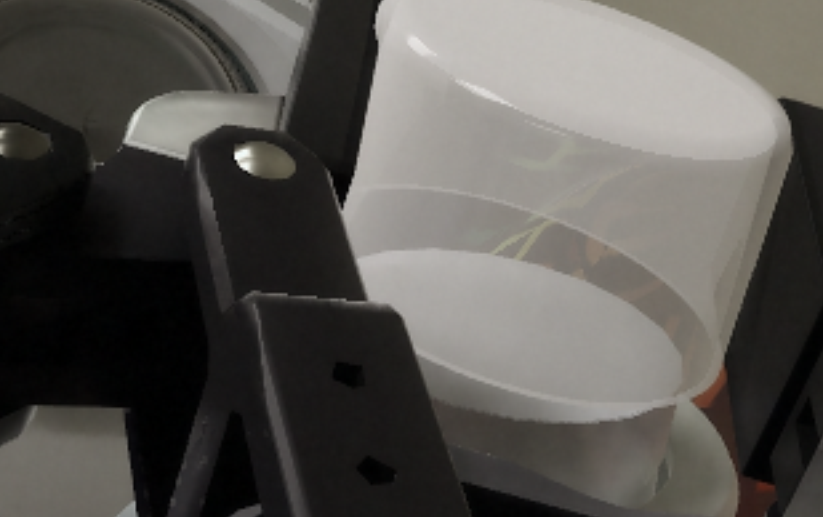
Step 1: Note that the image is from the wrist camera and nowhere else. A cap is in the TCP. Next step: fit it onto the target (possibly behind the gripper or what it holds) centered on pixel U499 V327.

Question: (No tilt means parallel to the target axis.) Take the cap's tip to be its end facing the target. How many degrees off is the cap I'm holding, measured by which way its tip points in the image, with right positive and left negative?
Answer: -5.9°
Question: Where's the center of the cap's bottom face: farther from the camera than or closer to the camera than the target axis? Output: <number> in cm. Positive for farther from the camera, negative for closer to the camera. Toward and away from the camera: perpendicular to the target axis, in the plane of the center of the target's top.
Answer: -0.40
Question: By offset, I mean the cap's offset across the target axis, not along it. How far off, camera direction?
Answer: 4.0 mm too close to the camera.
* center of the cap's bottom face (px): (513, 288)
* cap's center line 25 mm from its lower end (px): (588, 68)
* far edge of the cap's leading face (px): (530, 210)
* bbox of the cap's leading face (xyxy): [297, 187, 722, 409]
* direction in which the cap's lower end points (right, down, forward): [-0.30, 0.90, 0.32]
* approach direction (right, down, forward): [-0.20, 0.93, 0.31]
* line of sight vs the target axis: 65.7 deg
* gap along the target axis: 0.65 cm
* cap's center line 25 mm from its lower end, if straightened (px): (563, 61)
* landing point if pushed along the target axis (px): (500, 344)
